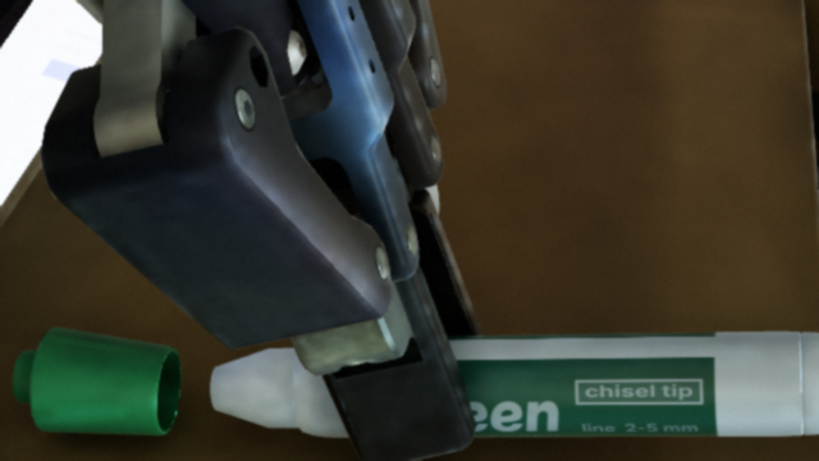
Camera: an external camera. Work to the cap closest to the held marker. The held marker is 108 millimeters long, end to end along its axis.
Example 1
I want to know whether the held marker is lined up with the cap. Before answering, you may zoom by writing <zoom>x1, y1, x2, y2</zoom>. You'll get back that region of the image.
<zoom>110, 231, 340, 461</zoom>
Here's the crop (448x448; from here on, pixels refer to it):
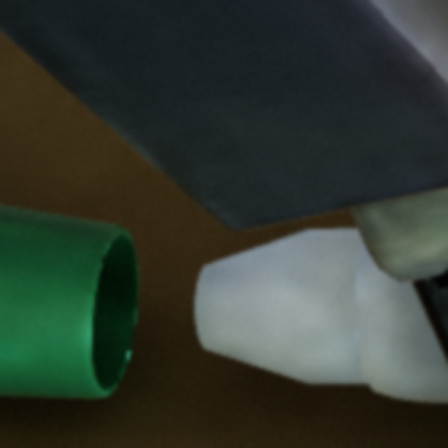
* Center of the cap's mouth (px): (114, 312)
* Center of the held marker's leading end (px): (208, 307)
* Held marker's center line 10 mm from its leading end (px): (310, 306)
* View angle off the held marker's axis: 72 degrees
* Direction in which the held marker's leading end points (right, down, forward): [-0.98, 0.03, 0.20]
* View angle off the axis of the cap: 74 degrees
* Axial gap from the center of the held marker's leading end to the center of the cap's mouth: 0.0082 m
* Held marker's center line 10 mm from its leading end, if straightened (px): (311, 317)
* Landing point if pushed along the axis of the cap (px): (123, 298)
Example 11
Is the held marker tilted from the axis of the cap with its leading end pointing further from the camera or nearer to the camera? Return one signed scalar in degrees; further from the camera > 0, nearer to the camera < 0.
4
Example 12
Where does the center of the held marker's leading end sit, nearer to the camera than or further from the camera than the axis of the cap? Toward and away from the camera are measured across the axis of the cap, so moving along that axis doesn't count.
Further
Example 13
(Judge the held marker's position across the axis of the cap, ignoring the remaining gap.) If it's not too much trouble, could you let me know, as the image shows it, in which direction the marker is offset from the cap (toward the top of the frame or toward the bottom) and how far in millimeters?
Toward the top of the frame, 1.4 mm
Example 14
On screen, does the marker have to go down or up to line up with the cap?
Down
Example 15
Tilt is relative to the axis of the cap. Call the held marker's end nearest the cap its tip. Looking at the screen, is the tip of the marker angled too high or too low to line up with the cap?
Too low
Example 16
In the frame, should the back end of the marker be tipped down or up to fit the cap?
down
